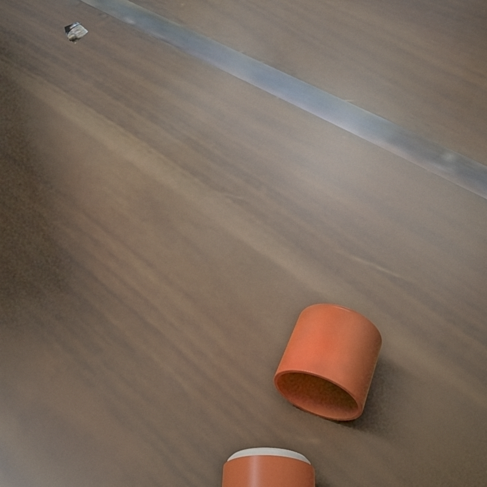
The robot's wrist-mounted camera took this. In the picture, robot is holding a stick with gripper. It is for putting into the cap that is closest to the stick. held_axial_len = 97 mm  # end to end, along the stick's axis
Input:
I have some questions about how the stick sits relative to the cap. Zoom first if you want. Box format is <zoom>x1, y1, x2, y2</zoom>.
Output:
<zoom>160, 257, 390, 487</zoom>
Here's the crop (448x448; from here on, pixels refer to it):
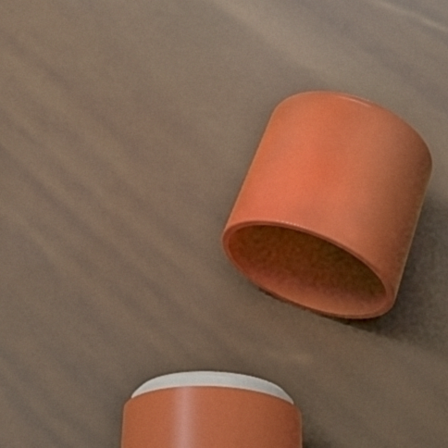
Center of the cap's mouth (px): (305, 271)
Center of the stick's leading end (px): (212, 395)
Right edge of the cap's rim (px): (385, 304)
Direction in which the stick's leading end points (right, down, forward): [0.05, -0.79, 0.61]
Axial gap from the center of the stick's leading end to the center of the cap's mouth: 22.6 mm
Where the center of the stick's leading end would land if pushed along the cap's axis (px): (265, 256)
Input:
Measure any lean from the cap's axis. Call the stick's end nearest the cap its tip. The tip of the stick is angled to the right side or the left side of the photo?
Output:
It is angled to the left side.
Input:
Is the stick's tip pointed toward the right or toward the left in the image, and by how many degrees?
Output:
Toward the left, 19.7°
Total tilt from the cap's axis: 19.7°
